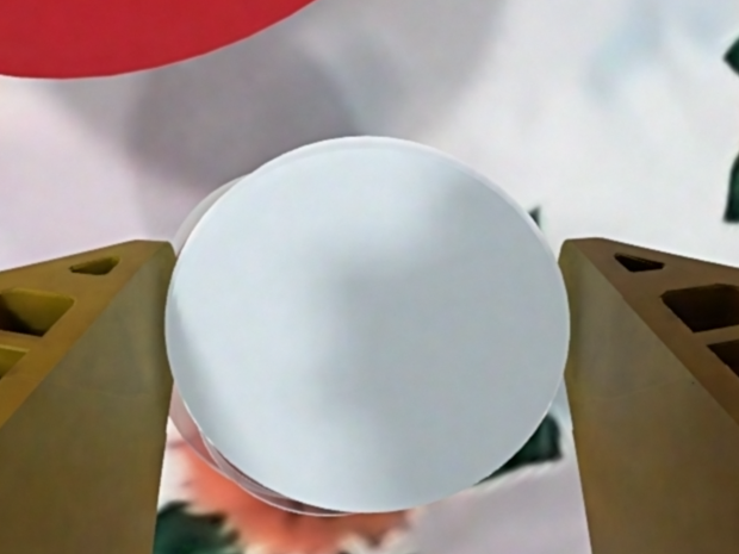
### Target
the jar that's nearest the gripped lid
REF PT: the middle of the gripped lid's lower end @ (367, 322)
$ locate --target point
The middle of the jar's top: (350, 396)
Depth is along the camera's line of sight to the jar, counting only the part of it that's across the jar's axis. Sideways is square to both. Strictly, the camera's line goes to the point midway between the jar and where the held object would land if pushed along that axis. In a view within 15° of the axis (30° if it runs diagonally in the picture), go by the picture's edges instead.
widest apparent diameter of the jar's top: 302 px
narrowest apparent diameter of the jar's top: 259 px
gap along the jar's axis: 8.0 mm
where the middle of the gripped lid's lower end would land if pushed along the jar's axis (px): (354, 307)
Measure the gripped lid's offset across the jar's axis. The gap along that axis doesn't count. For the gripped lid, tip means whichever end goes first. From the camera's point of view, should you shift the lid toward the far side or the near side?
The far side
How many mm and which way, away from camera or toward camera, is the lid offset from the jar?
13.4 mm toward the camera.
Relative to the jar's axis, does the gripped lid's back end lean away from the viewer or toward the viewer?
toward
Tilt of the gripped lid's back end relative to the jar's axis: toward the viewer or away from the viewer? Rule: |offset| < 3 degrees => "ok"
toward
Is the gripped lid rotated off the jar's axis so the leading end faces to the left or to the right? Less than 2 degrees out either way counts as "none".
right
